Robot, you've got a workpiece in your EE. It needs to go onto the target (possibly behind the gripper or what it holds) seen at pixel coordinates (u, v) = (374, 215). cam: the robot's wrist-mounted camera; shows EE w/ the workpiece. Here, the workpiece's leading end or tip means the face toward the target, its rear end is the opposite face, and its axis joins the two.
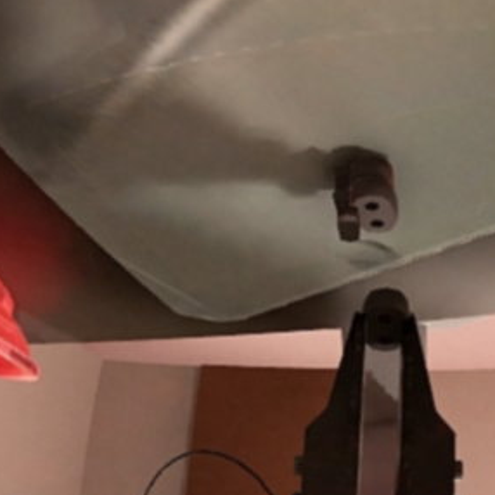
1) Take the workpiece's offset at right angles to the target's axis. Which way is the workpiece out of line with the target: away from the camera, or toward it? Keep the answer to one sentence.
It is out of line away from the camera.
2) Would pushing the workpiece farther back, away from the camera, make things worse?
Yes
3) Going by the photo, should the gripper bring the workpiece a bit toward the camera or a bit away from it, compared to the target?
A bit toward the camera, 12.1 mm.
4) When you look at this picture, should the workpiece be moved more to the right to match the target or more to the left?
left
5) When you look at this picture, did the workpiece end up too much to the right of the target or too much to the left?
right
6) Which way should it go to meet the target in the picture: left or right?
Left
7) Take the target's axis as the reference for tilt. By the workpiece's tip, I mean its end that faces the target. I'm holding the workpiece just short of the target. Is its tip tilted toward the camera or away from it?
Away from the camera.
